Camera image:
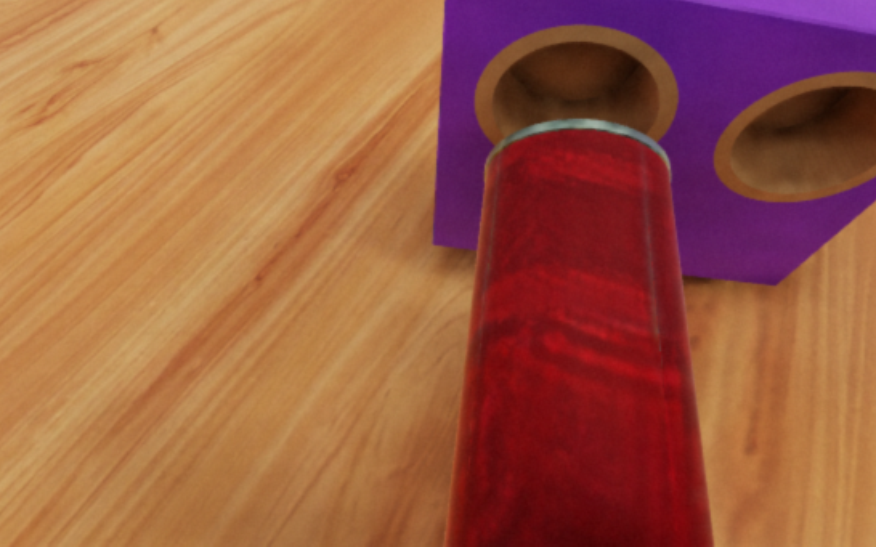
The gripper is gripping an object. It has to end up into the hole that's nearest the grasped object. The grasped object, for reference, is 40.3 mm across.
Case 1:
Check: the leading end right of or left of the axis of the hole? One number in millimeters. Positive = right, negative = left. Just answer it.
-0.1
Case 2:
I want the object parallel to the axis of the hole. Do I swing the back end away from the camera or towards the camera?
Towards
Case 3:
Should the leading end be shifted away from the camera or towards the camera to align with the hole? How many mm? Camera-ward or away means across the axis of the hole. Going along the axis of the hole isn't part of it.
Away, 0.7 mm
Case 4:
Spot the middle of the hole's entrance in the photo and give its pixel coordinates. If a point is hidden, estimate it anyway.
(574,110)
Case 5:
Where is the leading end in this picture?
(576,174)
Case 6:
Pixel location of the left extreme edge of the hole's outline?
(492,113)
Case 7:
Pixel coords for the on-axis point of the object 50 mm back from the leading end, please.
(576,427)
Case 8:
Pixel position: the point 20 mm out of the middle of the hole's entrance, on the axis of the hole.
(576,172)
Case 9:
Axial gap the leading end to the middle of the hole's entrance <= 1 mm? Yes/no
No
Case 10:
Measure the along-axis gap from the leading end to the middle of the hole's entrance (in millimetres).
21.2 mm
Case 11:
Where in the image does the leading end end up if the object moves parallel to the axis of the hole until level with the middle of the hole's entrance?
(574,108)
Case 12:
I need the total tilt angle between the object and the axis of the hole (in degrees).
6 degrees
